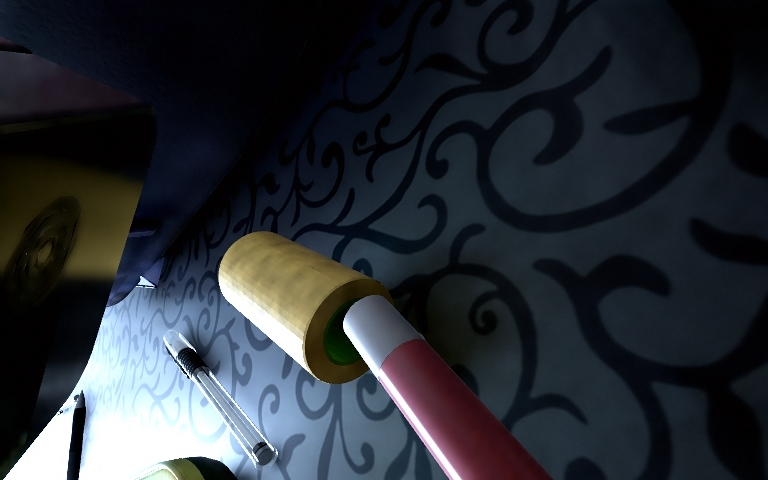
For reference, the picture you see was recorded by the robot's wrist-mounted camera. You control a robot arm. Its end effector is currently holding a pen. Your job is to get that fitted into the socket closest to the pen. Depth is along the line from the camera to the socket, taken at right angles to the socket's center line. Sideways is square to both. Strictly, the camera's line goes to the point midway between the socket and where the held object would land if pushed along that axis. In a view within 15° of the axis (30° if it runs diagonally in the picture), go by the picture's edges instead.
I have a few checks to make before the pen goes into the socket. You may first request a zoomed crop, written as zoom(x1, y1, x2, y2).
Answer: zoom(250, 80, 650, 480)
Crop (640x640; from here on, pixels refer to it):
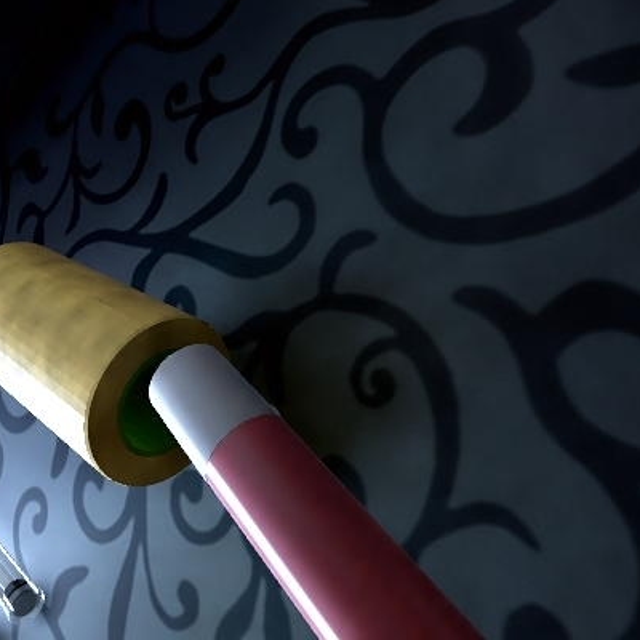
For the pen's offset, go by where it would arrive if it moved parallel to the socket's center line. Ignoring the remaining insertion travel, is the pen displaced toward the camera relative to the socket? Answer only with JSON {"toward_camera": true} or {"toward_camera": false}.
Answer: {"toward_camera": true}
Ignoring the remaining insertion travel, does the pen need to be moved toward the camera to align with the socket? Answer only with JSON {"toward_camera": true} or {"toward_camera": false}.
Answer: {"toward_camera": false}
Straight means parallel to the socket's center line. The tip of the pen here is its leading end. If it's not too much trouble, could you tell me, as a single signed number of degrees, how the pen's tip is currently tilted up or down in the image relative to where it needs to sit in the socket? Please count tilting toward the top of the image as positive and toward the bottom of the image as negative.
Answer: +15°
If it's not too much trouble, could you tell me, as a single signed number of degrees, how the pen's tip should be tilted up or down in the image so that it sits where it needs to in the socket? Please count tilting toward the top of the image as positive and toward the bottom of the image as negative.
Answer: -15°
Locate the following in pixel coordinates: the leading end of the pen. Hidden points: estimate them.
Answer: (183, 375)
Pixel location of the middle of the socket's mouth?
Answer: (165, 403)
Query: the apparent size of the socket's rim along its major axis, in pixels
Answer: 103 px
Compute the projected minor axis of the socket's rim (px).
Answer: 72 px
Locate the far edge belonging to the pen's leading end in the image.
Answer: (206, 389)
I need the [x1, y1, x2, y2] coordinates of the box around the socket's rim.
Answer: [122, 355, 204, 451]
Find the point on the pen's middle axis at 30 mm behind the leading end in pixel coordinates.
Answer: (323, 546)
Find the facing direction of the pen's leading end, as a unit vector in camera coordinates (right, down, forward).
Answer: [-0.51, -0.45, 0.73]
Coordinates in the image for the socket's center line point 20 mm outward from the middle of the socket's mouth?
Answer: (255, 461)
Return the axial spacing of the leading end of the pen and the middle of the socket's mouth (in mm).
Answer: 10.4 mm
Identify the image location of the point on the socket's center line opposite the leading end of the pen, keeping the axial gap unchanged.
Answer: (208, 431)
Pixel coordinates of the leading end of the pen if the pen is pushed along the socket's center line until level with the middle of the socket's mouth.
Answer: (140, 349)
